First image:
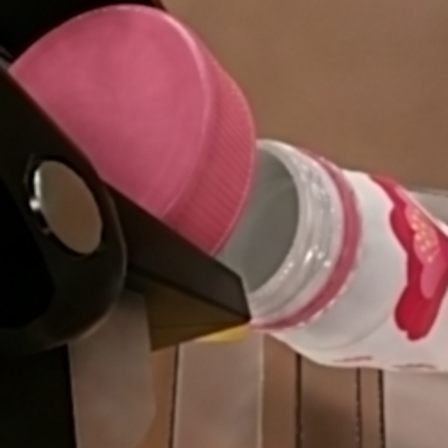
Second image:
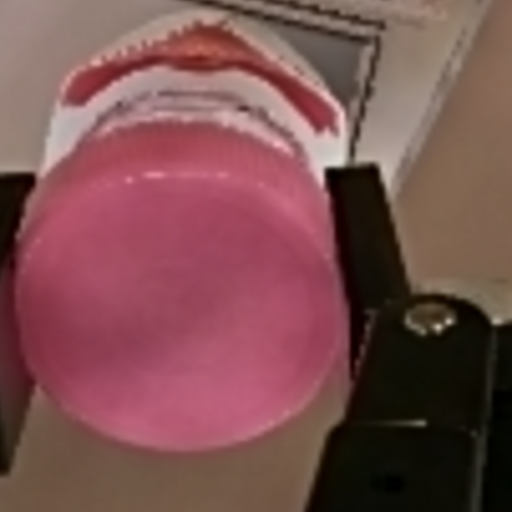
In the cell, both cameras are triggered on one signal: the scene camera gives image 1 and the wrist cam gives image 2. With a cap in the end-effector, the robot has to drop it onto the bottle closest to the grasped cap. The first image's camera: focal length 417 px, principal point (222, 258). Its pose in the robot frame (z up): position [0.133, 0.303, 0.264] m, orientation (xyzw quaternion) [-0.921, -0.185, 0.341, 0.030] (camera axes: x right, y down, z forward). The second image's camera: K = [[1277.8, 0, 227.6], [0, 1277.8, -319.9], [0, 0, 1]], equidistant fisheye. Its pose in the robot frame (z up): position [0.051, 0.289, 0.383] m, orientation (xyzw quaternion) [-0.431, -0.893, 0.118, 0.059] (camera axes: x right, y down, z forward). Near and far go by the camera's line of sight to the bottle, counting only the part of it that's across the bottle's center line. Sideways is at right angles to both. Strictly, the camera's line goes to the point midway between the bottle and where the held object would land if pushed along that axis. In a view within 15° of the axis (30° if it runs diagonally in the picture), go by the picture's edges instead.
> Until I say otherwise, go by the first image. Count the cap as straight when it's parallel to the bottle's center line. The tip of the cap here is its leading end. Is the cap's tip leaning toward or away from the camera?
It's leaning away from the camera.
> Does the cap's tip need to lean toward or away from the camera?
It needs to lean toward the camera.
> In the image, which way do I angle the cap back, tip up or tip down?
Tip up
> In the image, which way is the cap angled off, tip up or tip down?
Tip down
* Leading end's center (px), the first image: (125, 175)
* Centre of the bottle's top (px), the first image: (229, 222)
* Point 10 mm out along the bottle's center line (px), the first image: (195, 208)
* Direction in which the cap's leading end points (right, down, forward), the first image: [0.38, 0.25, 0.89]
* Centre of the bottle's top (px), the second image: (184, 234)
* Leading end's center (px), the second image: (181, 273)
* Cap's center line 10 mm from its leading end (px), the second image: (177, 311)
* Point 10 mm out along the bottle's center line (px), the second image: (182, 246)
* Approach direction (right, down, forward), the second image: [0.00, 0.26, 0.97]
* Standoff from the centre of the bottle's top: 26.2 mm
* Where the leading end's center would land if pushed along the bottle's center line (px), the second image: (187, 237)
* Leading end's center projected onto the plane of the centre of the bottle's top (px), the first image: (230, 219)
